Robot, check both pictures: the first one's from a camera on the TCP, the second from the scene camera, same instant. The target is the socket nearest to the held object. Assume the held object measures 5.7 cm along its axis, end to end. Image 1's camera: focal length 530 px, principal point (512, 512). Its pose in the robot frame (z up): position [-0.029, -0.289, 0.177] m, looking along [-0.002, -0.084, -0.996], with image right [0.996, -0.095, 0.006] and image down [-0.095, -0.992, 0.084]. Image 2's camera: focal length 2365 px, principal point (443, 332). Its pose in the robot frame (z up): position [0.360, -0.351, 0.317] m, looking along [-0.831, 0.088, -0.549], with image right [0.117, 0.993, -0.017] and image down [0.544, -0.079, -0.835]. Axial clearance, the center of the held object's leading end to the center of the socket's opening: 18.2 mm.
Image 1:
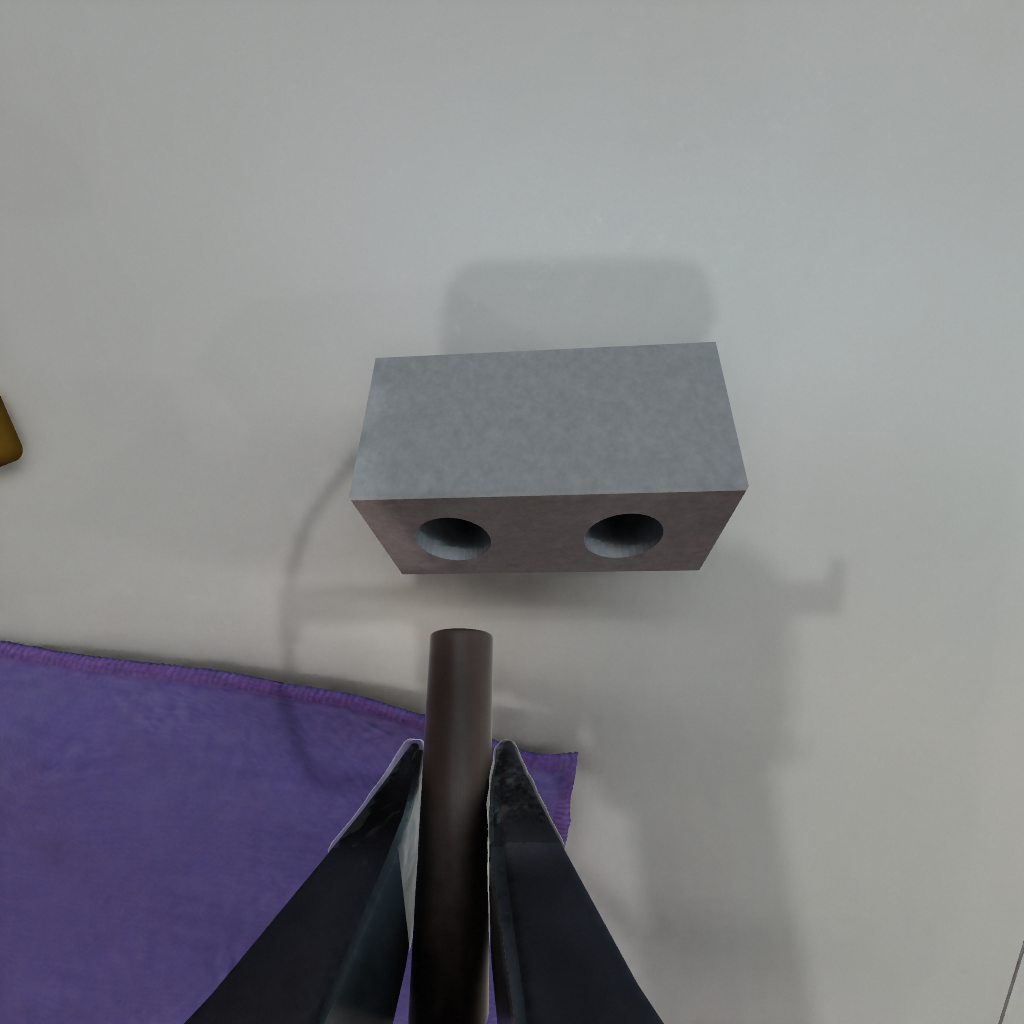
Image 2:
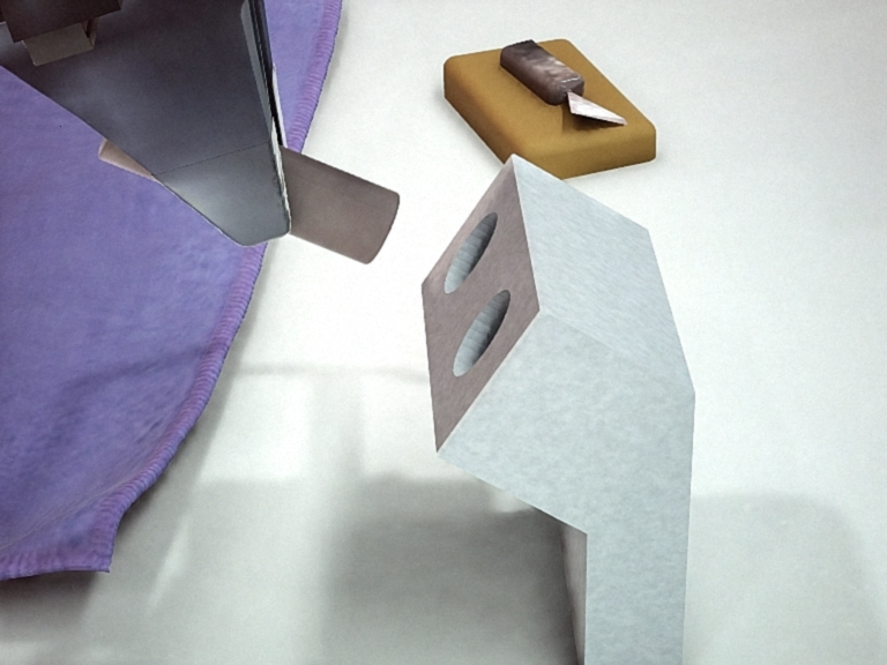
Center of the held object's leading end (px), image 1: (461, 634)
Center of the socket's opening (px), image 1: (453, 540)
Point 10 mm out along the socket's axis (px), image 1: (449, 587)
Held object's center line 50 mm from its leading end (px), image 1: (451, 957)
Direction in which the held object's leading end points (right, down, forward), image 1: [0.00, -0.93, 0.37]
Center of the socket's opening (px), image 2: (470, 252)
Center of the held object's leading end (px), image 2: (384, 229)
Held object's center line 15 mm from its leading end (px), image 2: (314, 202)
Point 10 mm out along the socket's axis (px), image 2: (428, 229)
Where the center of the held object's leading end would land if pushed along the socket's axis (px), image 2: (461, 271)
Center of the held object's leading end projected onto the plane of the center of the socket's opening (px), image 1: (467, 548)
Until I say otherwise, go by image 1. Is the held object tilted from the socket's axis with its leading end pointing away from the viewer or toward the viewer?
Toward
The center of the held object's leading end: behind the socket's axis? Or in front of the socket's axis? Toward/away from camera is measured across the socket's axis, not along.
Behind
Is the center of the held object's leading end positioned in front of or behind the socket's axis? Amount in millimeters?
Behind, 3 mm
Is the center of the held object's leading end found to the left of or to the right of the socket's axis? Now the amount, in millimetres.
Right, 3 mm
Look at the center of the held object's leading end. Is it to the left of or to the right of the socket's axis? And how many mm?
Right, 3 mm
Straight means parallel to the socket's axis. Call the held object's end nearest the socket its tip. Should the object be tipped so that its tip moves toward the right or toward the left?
Its tip should move toward the right.
